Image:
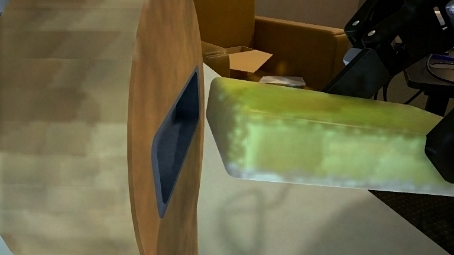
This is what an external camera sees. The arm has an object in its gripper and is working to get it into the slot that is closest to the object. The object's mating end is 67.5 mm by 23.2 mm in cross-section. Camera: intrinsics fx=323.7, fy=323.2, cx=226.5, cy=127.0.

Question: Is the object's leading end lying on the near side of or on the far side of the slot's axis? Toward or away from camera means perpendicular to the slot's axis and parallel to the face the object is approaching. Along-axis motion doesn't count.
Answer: far side

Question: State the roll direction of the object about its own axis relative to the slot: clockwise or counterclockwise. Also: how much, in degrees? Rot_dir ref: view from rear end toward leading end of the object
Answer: 9 deg clockwise

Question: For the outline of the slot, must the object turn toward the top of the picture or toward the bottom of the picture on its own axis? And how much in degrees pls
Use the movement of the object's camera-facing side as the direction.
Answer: 9 deg down

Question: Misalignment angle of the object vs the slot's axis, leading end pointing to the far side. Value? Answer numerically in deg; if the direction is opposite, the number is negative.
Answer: -16

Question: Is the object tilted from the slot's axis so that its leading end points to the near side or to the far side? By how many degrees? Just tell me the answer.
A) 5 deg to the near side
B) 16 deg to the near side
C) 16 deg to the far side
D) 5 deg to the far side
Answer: B

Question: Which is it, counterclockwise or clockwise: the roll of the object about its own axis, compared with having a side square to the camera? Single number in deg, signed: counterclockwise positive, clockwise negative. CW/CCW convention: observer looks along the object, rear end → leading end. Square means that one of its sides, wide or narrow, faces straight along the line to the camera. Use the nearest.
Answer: 15

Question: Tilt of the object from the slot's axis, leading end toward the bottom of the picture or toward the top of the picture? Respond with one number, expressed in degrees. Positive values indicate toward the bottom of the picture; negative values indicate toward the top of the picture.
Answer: -5

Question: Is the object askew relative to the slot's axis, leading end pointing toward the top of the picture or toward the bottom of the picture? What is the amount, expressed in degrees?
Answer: 5 deg up

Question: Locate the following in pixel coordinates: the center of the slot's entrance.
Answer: [183, 125]

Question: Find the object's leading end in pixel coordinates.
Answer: [216, 116]

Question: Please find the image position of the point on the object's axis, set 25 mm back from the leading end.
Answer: [275, 123]

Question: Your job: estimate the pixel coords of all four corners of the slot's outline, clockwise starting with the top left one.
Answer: [196, 68], [199, 116], [163, 210], [155, 141]

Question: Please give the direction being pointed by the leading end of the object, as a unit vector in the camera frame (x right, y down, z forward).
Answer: [-0.97, -0.11, -0.21]

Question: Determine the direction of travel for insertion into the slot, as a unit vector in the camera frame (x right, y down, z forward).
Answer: [-1.00, -0.03, 0.08]

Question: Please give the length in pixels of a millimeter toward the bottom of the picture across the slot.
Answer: 2.6

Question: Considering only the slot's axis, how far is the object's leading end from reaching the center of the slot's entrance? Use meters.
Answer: 0.0115 m

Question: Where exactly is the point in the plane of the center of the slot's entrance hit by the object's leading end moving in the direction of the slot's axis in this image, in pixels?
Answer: [187, 115]

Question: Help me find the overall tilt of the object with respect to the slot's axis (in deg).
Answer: 17
